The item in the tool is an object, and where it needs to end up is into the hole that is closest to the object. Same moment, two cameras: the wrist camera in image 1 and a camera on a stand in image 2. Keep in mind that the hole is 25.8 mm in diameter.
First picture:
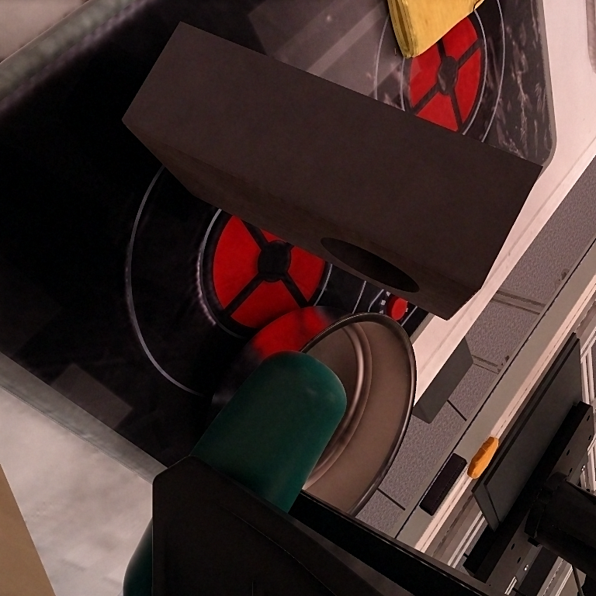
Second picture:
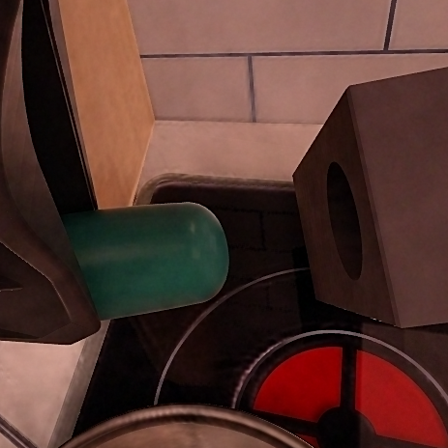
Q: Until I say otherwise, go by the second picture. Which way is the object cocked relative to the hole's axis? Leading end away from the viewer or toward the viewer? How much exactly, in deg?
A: toward, 3°
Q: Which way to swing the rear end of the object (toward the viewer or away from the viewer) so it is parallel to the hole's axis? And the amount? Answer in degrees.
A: toward, 3°
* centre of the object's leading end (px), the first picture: (318, 360)
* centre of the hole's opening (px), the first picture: (368, 265)
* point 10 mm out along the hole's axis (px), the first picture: (348, 303)
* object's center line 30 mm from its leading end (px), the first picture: (250, 472)
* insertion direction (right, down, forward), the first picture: [0.48, -0.88, 0.08]
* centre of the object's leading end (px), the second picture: (227, 247)
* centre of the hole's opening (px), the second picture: (342, 220)
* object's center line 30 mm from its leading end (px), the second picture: (99, 265)
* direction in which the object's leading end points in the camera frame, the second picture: [0.97, -0.16, -0.20]
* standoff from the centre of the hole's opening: 25 mm
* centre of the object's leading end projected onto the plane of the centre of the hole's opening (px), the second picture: (344, 229)
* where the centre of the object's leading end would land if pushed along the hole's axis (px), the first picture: (368, 267)
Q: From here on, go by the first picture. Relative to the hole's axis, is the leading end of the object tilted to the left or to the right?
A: right
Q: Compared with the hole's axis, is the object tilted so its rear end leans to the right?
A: no
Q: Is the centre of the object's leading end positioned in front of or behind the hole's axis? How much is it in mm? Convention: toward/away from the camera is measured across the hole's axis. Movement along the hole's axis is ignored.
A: behind, 2 mm
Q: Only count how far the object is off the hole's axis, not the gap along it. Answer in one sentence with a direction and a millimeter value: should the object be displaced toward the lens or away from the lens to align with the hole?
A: It should be displaced 2 mm toward the lens.
